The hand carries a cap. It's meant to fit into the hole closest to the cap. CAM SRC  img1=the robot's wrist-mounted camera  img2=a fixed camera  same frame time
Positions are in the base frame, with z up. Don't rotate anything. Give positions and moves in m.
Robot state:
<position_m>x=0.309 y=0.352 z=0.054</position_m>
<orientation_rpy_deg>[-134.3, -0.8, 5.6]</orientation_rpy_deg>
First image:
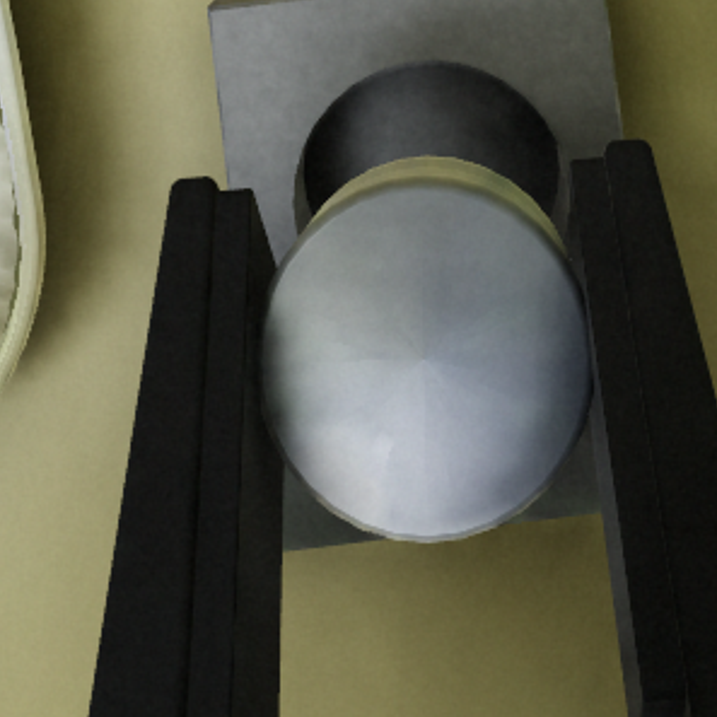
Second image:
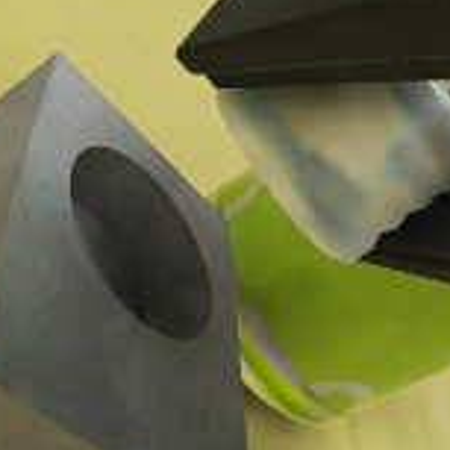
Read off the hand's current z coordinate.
0.054
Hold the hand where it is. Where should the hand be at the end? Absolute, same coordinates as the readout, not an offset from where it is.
x=0.309 y=0.352 z=0.054
